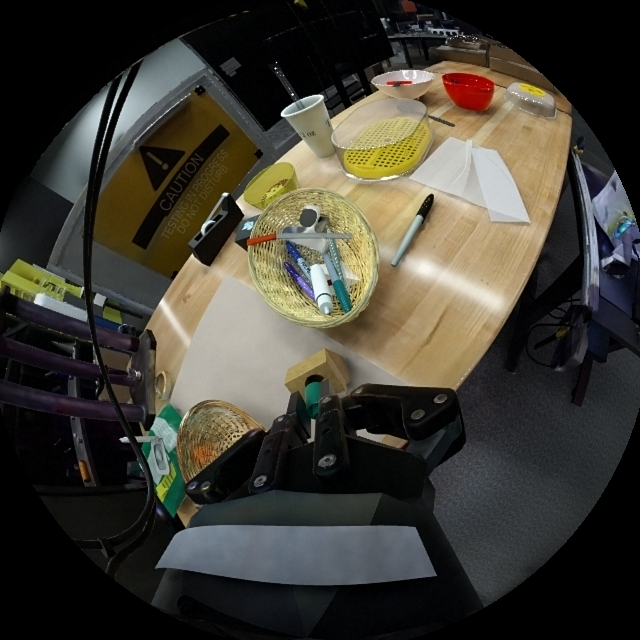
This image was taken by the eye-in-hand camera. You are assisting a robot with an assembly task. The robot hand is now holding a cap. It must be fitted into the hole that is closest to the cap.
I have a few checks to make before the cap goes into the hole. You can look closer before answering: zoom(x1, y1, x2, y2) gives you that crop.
zoom(260, 340, 360, 440)
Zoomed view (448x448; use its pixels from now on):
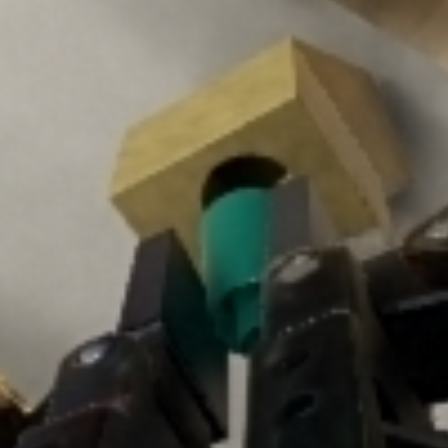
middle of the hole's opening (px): [250, 198]
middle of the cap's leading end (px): [250, 232]
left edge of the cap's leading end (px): [199, 232]
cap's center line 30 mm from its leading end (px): [261, 320]
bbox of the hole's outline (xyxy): [200, 154, 299, 240]
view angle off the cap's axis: 29.2 degrees
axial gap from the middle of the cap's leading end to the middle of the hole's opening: 13 mm
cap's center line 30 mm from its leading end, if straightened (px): [249, 321]
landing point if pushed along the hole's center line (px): [250, 200]
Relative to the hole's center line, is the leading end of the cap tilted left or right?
left
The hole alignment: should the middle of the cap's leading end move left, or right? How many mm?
0 mm
